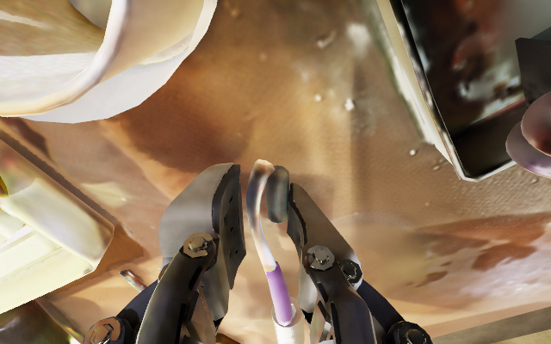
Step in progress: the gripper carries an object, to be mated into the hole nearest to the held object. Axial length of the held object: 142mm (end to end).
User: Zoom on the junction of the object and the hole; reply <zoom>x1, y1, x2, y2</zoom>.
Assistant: <zoom>230, 244, 330, 344</zoom>
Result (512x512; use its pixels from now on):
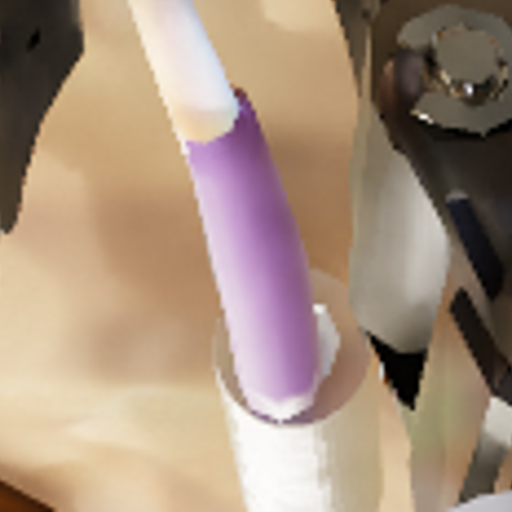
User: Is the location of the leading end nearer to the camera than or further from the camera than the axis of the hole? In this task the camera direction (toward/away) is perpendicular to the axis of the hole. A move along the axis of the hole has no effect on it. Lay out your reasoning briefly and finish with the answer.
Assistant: Leading end at [280, 374], hole at [292, 341]
Gap along the axis ≈ 0.7 mm
Pushed straight in, it lands at [280, 376]
Its miss has a component of 32.4 px nearer to the camera
Scale that way ≈ 6.74 px/mm
Offset = 32.4 / 6.74 = 4.8 mm
Final answer: nearer
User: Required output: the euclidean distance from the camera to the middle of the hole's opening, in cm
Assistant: 23.1 cm
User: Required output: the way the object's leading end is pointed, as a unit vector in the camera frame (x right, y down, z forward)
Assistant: [0.10, 0.82, 0.56]
